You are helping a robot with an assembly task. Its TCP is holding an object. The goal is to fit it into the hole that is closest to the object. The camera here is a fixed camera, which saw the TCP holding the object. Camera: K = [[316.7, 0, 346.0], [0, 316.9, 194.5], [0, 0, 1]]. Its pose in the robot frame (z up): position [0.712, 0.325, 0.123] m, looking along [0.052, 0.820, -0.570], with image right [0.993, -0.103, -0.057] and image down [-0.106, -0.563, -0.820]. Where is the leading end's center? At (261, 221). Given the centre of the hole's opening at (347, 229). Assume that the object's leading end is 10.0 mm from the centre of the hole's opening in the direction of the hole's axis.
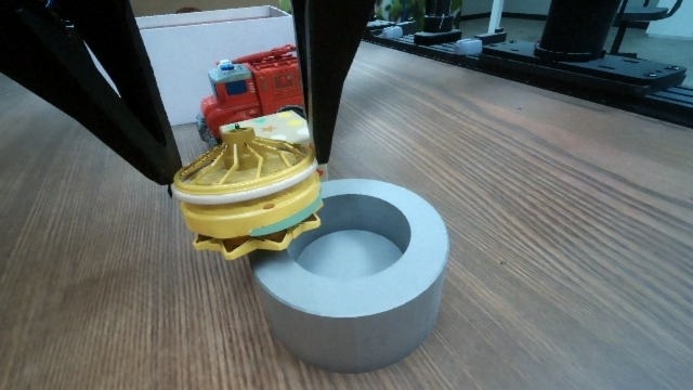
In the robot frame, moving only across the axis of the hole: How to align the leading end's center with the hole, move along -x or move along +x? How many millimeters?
33.4 mm +x
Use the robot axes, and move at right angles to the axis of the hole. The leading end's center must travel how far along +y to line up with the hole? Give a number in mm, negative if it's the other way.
1.2
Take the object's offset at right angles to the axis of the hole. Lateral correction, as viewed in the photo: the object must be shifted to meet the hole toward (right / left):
Right
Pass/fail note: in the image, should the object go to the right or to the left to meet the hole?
To the right
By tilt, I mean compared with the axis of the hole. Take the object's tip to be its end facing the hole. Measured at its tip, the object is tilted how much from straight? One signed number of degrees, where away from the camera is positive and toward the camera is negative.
-10.6°
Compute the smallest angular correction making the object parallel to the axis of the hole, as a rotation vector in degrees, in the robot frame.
[10, 2, 0]
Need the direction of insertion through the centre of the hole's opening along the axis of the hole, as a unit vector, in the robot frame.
[0.00, 0.00, -1.00]
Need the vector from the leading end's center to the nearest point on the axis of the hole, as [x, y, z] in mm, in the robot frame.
[33.4, 1.2, 0.0]
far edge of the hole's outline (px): (336, 195)
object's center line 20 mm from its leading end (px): (249, 173)
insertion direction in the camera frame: [0.06, 0.82, 0.57]
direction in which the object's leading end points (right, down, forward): [0.11, 0.90, 0.41]
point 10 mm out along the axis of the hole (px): (346, 210)
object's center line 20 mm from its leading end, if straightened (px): (249, 177)
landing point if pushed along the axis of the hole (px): (266, 240)
